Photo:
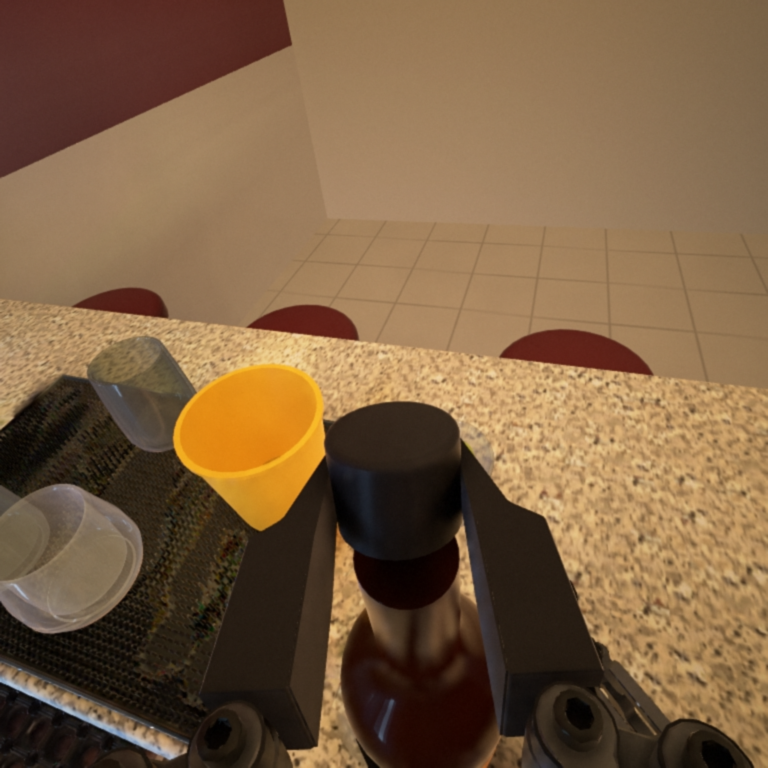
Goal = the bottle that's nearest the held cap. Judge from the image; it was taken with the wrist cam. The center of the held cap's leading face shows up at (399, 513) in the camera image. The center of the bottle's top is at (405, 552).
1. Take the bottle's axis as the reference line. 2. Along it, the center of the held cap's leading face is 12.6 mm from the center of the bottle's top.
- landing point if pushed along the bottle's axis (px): (403, 537)
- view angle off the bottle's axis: 25.0°

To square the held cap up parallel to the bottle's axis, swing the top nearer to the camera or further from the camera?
nearer

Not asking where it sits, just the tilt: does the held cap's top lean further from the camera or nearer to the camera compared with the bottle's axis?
further
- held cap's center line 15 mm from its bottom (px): (394, 462)
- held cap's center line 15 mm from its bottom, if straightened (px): (394, 479)

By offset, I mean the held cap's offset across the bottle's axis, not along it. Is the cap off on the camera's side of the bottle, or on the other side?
the other side
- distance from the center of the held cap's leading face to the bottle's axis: 4.1 mm
